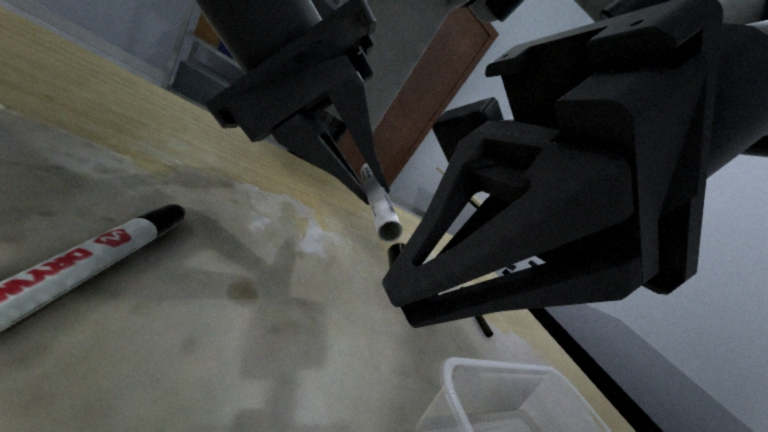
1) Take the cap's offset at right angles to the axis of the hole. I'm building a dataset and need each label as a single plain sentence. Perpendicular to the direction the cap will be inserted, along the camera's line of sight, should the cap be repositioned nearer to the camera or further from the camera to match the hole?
It should be repositioned nearer to the camera.
